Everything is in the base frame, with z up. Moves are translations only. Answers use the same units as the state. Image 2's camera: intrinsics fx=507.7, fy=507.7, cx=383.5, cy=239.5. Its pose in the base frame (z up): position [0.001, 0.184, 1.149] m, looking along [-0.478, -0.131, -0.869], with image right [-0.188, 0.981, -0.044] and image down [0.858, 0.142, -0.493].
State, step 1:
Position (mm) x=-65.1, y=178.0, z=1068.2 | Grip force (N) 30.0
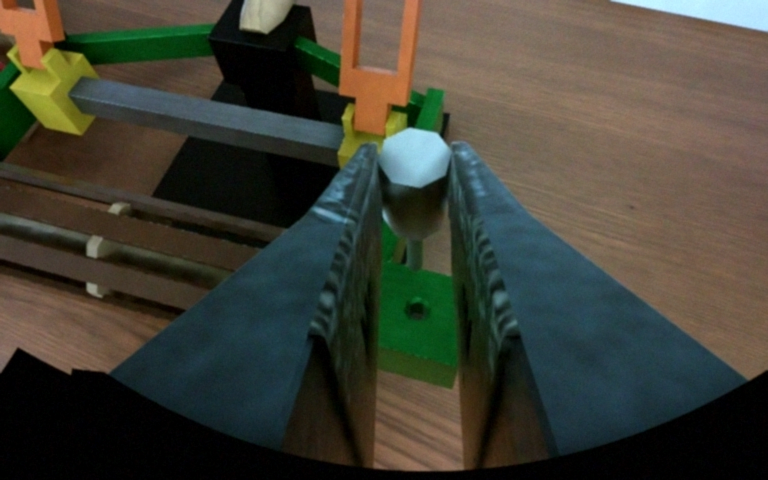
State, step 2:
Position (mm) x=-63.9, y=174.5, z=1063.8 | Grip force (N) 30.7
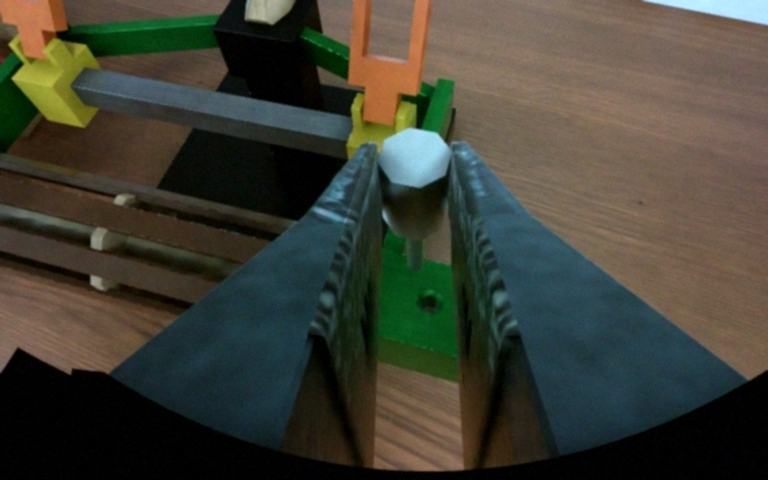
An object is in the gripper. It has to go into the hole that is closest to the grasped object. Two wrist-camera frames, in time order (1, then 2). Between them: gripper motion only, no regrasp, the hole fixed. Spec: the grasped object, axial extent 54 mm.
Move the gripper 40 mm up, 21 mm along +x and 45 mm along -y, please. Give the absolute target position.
x=-42.9, y=129.5, z=1103.8
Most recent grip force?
30.7 N
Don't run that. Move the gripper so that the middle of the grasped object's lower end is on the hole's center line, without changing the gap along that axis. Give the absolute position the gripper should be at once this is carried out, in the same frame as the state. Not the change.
x=-58.2, y=180.0, z=1063.8
